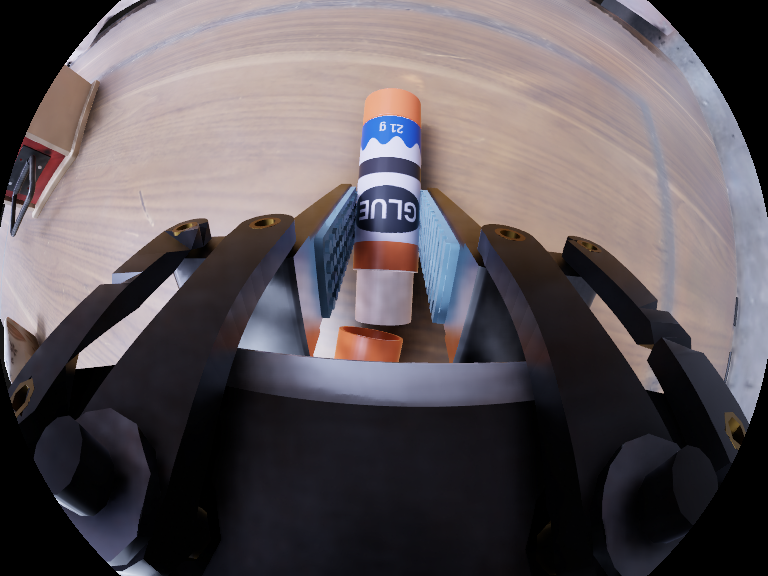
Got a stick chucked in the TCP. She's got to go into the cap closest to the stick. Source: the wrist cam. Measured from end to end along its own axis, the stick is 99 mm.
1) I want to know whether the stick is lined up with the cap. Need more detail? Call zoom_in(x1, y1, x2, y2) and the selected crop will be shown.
zoom_in(220, 140, 510, 430)
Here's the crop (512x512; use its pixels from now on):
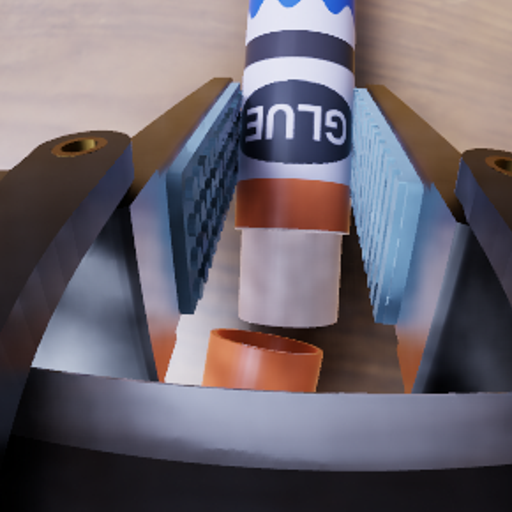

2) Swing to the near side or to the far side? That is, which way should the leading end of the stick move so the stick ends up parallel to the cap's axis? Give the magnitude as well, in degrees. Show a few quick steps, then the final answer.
If it were straight, the stick would be seen about 85° from end-on
It's seen about 81° from end-on
Its rear end leans 85 - 81 = 4° to the near side, so its leading end points to the far side
Answer: near side, 4 degrees

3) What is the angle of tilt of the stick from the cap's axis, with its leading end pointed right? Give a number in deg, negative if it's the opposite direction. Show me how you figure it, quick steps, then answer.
Leading end at [287, 318]
50 mm back along its center line: [297, 104]
If it were straight, that would be at [326, 112]
The difference has a component of 29.5 px left
At about 4.2 px/mm, that's 29.5 / 4.2 = 7.0 mm
Its rear end leans asin(7.0 / 50) = 8° that way, so its leading end points right
Answer: 8

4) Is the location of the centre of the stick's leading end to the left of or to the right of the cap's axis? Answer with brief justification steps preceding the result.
Leading end at [287, 318], cap at [267, 341]
Gap along the axis ≈ 5.8 mm
Pushed straight in, it lands at [283, 342]
Its miss has a component of 16.2 px right
Scale that way ≈ 4.36 px/mm
Offset = 16.2 / 4.36 = 3.7 mm
Answer: right
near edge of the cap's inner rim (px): [264, 348]
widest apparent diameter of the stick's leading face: 98 px
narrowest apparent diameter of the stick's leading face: 16 px
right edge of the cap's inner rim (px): [318, 350]
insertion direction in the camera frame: [-0.19, 0.98, -0.03]
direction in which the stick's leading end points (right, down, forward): [-0.05, 1.00, 0.05]
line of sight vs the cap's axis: 82 degrees
